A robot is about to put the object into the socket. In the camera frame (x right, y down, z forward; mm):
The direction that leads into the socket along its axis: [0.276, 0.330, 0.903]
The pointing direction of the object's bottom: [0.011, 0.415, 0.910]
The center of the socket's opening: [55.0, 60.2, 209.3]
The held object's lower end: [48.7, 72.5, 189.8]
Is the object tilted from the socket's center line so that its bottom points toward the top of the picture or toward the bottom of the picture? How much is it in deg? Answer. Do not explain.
4.4° down
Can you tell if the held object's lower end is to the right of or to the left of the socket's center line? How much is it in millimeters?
2 mm left
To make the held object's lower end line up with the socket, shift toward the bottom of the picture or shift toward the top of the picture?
Up
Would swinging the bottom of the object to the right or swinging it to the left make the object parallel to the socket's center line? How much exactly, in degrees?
15.3° right
